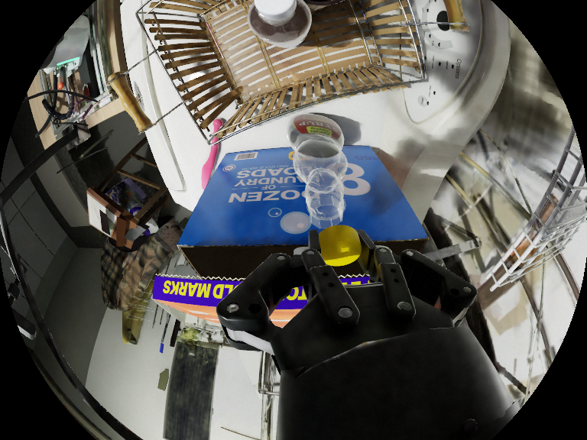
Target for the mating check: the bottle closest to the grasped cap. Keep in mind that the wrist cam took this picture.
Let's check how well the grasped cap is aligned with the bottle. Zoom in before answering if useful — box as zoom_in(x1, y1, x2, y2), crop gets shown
zoom_in(270, 200, 370, 300)
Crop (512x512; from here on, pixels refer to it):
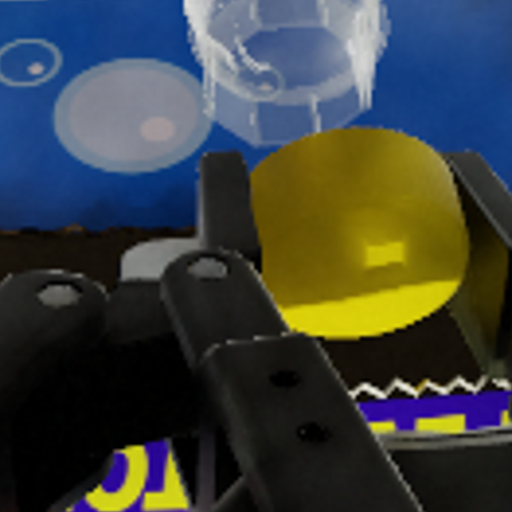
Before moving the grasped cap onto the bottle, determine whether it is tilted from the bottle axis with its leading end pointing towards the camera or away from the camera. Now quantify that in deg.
1° away
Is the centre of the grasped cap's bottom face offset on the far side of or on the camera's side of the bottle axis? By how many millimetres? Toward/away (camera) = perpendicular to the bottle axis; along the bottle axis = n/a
8.1 mm to the far side
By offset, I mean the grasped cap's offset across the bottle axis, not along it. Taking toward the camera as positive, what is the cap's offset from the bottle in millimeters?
-8.1 mm
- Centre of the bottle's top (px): [289, 87]
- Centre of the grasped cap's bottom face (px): [346, 202]
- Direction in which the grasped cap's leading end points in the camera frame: [0.01, -0.68, 0.73]
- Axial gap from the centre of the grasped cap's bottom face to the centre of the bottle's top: 19.9 mm
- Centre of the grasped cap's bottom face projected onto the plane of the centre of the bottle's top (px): [331, 114]
